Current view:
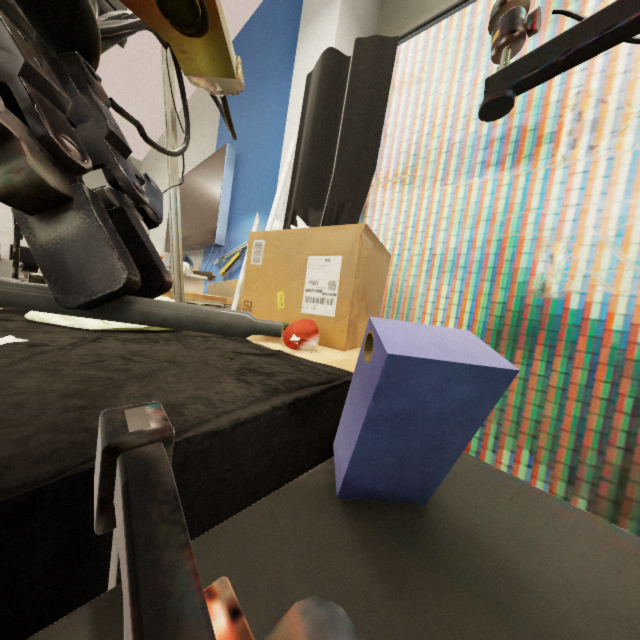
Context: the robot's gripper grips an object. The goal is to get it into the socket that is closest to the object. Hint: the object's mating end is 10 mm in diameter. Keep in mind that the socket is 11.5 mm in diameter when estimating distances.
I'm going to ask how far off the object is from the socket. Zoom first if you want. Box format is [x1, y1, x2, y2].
[170, 210, 440, 480]
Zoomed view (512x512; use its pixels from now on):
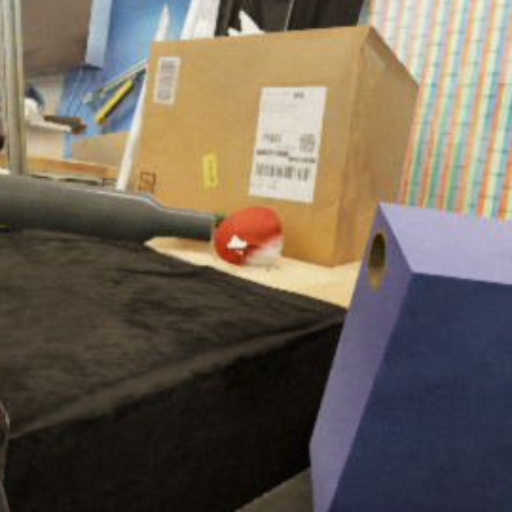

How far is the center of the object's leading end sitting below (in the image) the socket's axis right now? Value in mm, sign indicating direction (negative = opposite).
-2.0

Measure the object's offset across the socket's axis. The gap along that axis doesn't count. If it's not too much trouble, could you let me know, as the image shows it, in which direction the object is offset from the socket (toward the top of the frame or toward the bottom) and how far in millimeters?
Toward the top of the frame, 2.0 mm

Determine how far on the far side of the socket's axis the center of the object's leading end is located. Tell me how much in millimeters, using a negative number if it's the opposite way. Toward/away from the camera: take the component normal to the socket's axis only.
-8.2

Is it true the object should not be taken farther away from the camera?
No

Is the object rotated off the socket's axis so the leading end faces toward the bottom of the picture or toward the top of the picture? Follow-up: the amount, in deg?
0 degrees
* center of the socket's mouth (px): x=376, y=258
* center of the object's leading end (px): x=213, y=227
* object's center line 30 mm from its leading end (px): x=59, y=206
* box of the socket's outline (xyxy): [368, 233, 385, 284]
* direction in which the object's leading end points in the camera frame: [0.99, 0.14, 0.06]
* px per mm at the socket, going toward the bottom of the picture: 4.5
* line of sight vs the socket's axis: 72 degrees
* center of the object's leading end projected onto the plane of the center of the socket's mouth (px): x=389, y=250
